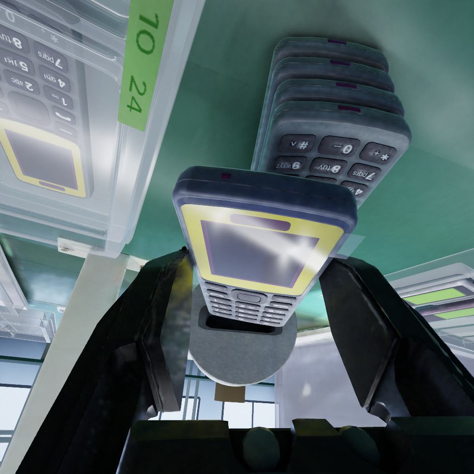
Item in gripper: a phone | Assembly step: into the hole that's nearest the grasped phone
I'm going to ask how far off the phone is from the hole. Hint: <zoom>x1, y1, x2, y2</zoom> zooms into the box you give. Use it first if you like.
<zoom>130, 160, 380, 410</zoom>
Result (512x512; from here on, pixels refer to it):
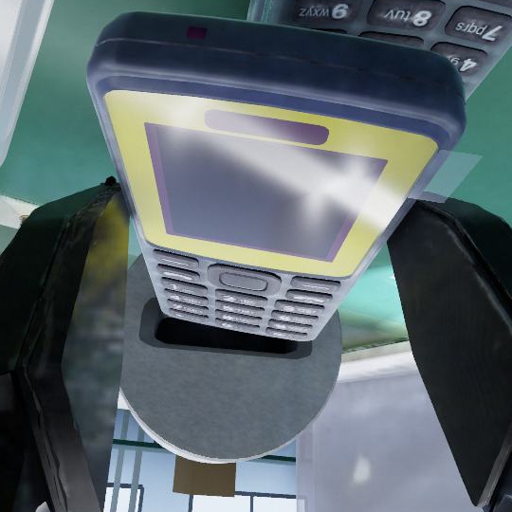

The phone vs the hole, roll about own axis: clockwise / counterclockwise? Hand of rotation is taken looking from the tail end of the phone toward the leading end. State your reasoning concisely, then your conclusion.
Across its leading end, its midline runs from [182, 304] to [295, 325]
Matched to the hole, that would run from [181, 311] to [295, 318]
So it's rolled about 7° clockwise
Final answer: clockwise

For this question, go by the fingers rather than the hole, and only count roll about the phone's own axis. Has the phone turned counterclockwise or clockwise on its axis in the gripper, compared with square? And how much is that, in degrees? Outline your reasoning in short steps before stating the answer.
Across its leading end, its midline runs from [182, 304] to [295, 325]
Square in the fingers, that would run from [181, 315] to [295, 314]
So it's rolled about 11° clockwise
Final answer: clockwise, 11 deg

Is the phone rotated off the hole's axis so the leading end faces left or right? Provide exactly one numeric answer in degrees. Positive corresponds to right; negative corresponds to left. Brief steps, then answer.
Leading end at [238, 315]
50 mm back along its center line: [246, 261]
If it were straight, that would be at [264, 262]
The difference has a component of 17.5 px left
At about 4.18 px/mm, that's 17.5 / 4.18 = 4.2 mm
Its tail end leans asin(4.2 / 50) = 5° that way, so its leading end points right
Final answer: 5

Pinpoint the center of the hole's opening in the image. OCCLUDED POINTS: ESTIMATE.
[227, 326]

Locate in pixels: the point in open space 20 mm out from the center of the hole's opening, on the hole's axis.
[233, 312]

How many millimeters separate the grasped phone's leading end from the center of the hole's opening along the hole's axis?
Hard to tell when looking along the axis: roughly 3 to 23 mm. A look from the side would help.

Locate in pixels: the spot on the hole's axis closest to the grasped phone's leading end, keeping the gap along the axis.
[232, 314]

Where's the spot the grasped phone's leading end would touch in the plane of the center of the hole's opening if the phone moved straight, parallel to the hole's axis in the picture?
[232, 327]

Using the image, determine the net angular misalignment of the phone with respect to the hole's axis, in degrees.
5 deg
